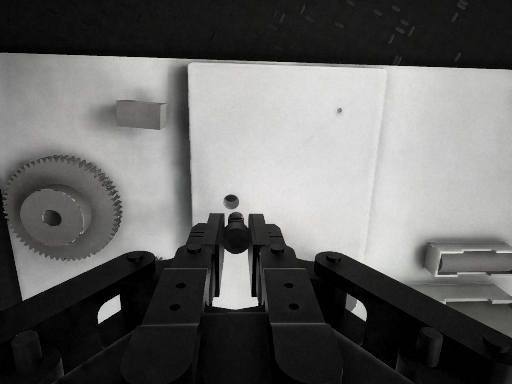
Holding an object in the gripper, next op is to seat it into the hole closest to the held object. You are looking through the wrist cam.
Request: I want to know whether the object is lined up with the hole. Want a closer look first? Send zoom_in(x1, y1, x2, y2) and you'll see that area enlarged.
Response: zoom_in(190, 160, 290, 260)
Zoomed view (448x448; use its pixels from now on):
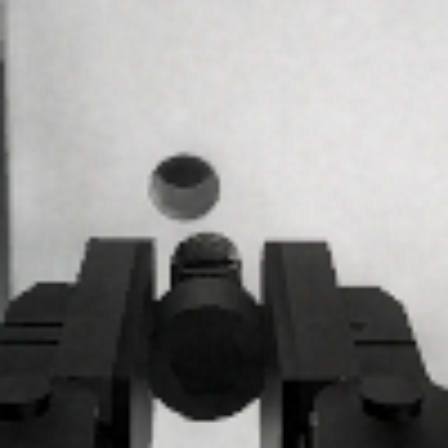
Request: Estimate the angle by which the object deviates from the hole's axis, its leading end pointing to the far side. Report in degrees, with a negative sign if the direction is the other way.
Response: 0
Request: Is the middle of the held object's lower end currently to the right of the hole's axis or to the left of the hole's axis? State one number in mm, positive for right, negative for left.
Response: +2.7
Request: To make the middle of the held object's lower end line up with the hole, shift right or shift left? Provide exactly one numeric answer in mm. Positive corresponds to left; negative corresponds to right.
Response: +2.7
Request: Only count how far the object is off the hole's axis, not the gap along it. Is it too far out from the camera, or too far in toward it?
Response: Too far out from the camera, 3.2 mm.
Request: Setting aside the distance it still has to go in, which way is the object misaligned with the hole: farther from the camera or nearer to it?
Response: Farther
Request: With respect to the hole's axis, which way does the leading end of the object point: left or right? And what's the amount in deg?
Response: 0 degrees
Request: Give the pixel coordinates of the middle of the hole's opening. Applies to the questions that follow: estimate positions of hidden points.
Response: (183, 188)
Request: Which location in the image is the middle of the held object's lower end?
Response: (206, 263)
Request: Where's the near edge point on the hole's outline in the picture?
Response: (183, 155)
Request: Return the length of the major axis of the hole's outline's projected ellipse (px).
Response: 70
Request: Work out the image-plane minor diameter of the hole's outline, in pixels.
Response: 65
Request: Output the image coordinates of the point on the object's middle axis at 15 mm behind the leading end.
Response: (207, 313)
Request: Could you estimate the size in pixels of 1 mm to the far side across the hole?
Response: 7.4
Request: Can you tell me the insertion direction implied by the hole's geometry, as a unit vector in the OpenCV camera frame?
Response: [-0.07, -0.29, 0.96]
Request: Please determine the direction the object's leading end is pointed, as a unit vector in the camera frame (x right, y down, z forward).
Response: [-0.06, -0.28, 0.96]
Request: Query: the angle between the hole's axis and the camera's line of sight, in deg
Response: 18
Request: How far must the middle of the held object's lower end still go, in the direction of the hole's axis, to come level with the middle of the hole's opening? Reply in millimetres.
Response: 18.5 mm
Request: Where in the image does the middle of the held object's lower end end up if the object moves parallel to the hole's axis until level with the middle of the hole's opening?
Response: (204, 212)
